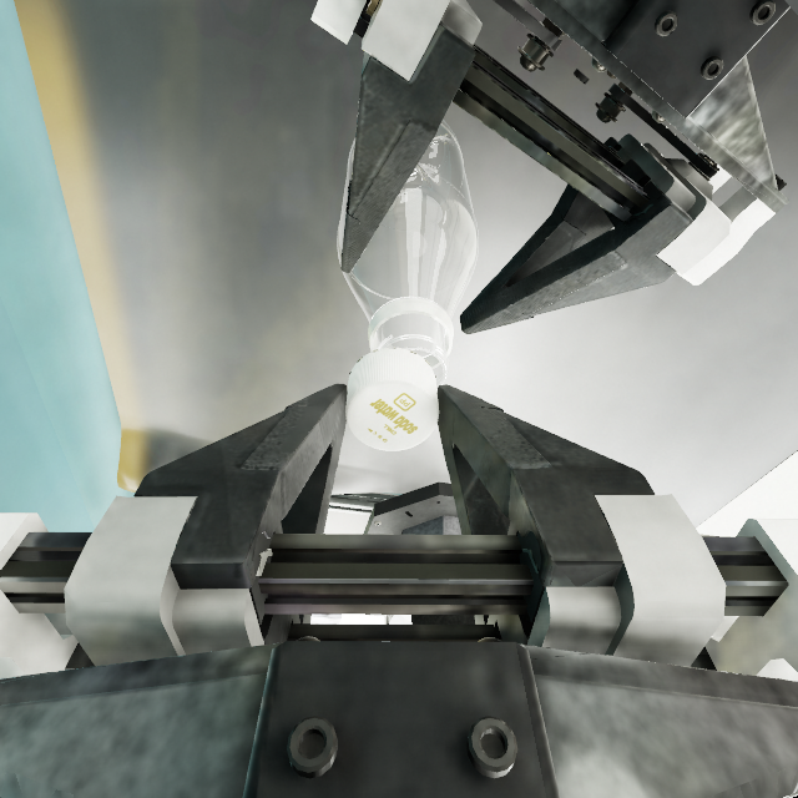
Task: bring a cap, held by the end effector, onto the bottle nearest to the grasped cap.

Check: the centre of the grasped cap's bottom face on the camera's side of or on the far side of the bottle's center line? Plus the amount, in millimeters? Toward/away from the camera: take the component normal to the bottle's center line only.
far side, 2.6 mm
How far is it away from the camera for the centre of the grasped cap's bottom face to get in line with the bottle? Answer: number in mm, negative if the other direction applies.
-2.6
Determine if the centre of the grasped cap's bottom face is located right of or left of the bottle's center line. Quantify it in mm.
left, 6.8 mm
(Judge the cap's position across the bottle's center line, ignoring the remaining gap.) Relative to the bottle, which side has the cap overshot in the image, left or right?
Left
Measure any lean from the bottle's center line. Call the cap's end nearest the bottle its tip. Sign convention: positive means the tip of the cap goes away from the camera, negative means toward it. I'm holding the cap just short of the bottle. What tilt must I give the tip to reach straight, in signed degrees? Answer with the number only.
-10
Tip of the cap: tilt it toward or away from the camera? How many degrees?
Toward, 10°
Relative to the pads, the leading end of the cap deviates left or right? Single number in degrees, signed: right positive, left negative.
0
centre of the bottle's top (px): [411, 374]
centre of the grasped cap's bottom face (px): [392, 385]
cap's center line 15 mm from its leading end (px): [392, 411]
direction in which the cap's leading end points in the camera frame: [-0.01, -0.60, 0.80]
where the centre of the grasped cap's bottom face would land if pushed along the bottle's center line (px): [392, 379]
